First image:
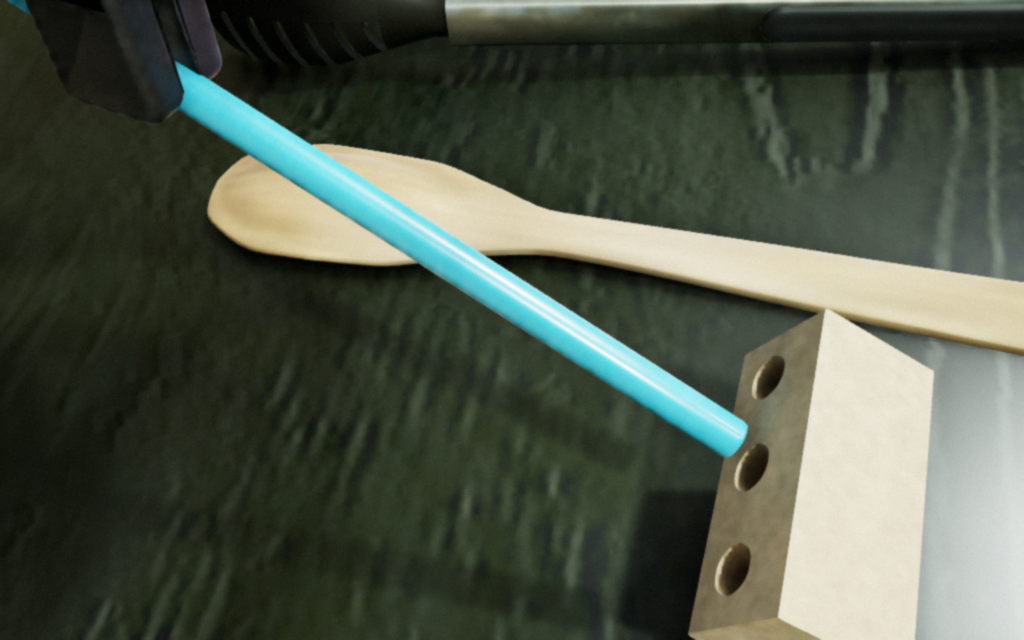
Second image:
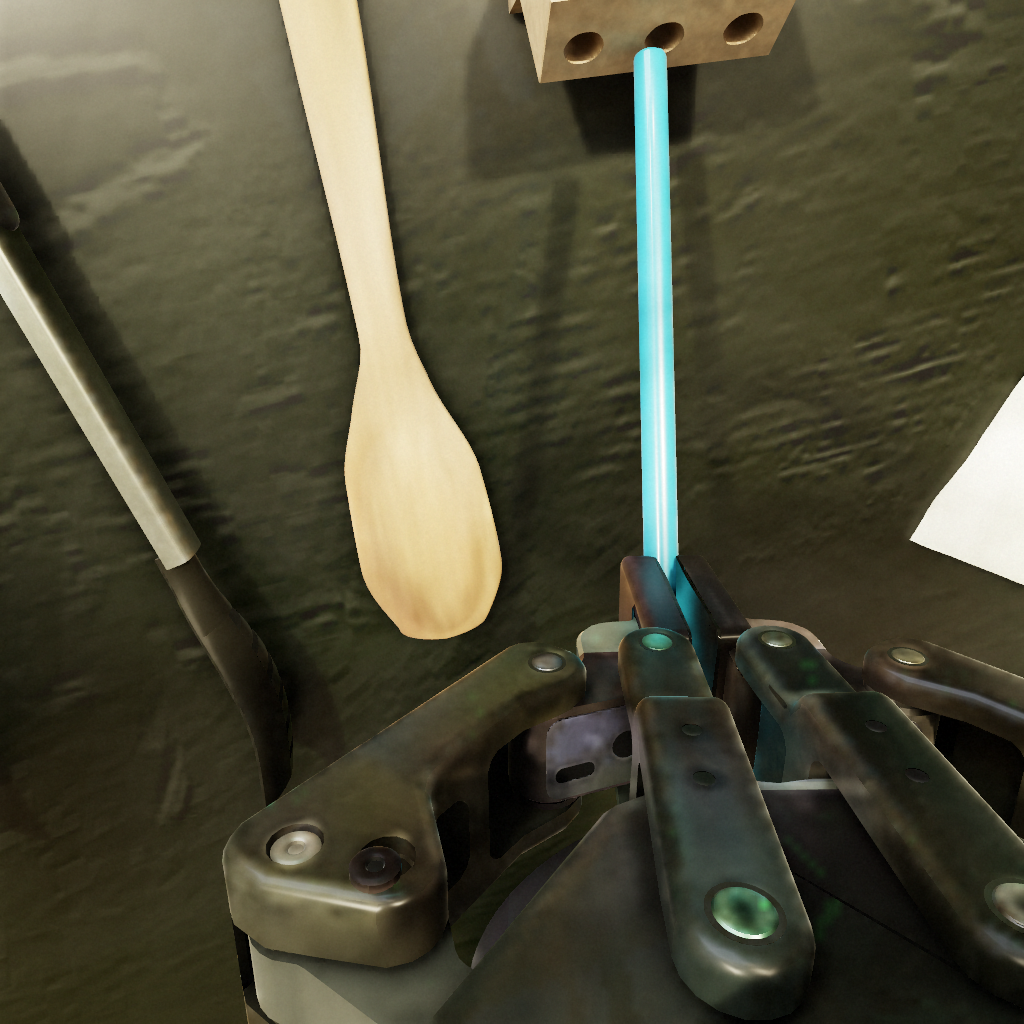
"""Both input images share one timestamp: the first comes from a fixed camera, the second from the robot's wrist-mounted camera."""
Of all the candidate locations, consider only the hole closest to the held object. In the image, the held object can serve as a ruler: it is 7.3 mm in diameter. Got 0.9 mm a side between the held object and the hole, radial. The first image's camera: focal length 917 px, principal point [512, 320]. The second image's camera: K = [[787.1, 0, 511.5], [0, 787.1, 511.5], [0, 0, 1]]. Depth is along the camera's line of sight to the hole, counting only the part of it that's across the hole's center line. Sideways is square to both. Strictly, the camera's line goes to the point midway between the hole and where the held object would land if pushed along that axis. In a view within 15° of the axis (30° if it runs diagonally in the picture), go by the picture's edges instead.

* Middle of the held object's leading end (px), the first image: [737, 442]
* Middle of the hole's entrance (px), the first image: [751, 467]
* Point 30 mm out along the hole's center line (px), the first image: [603, 388]
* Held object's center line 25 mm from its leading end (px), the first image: [616, 364]
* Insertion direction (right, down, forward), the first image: [0.86, 0.46, 0.21]
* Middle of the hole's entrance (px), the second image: [664, 38]
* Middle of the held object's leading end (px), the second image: [650, 55]
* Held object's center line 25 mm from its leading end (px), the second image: [652, 163]
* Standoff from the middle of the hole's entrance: 2.9 mm
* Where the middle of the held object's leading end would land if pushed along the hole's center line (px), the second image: [647, 43]
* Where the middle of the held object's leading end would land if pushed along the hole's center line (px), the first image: [751, 449]
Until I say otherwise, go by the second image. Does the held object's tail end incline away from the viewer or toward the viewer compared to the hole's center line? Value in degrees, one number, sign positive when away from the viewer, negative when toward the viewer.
3
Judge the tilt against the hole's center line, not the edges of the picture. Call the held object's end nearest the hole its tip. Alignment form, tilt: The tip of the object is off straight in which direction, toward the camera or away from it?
The tip is off straight by 3° toward the camera.
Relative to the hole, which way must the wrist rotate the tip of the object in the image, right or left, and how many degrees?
Left, 12 degrees
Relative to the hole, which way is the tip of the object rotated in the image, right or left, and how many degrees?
Right, 12 degrees
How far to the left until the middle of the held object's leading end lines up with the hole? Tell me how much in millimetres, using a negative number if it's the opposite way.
-3.8
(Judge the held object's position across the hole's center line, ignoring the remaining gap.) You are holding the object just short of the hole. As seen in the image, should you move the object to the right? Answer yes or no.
Yes
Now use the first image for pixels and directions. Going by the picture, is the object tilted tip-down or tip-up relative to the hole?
tip-down
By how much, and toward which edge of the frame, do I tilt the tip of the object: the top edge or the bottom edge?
4° toward the top edge
